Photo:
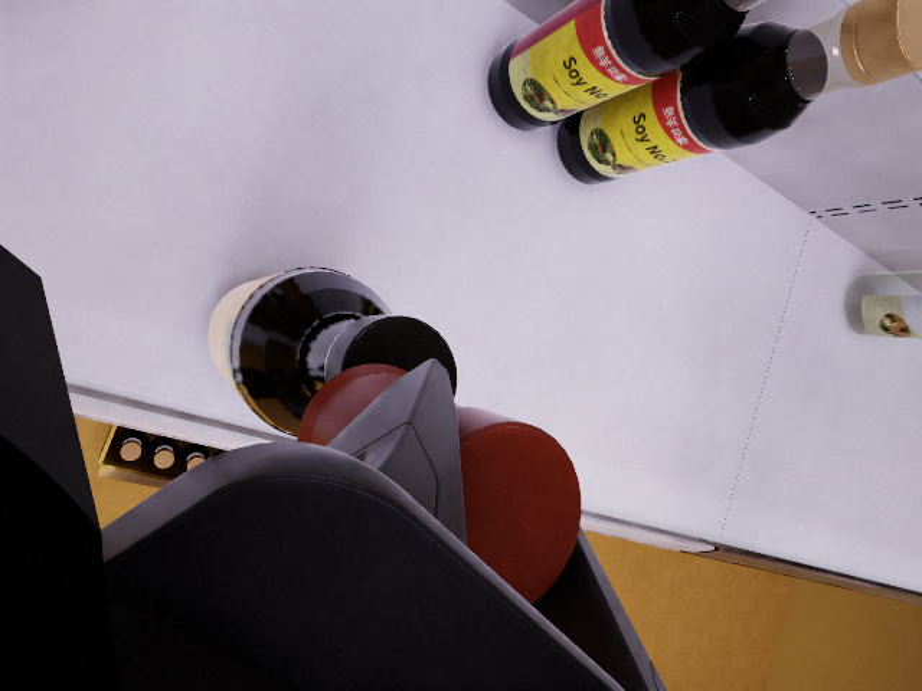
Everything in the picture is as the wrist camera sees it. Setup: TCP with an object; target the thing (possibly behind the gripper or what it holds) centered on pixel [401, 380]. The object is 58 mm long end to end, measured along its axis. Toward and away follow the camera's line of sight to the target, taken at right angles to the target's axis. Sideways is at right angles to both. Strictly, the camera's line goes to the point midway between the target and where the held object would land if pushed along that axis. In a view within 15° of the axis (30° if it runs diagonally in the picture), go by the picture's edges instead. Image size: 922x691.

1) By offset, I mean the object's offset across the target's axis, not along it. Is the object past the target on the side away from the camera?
No

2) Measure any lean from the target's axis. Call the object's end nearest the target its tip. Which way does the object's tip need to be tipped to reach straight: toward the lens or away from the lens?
Away from the lens, by 3.6°.

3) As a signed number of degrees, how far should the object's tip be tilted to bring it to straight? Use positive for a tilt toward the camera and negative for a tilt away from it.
-3.6°

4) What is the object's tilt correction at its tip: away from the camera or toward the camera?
The tip needs 3.6° away from the camera.

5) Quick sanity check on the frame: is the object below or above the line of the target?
Below

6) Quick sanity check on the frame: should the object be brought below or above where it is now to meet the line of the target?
Above
